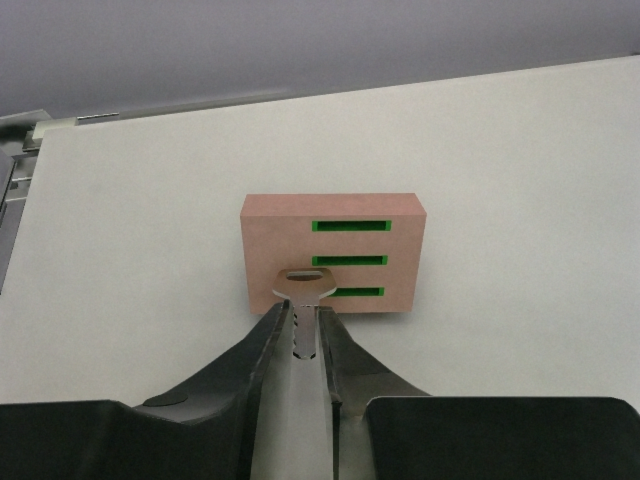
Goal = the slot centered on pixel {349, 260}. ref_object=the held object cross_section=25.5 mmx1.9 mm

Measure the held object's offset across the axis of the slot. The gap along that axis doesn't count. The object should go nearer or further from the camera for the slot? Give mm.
Nearer, 0.9 mm.
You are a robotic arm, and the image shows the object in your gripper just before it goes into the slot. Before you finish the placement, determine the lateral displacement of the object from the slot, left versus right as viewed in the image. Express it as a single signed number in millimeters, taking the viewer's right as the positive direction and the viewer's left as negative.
-19.4 mm
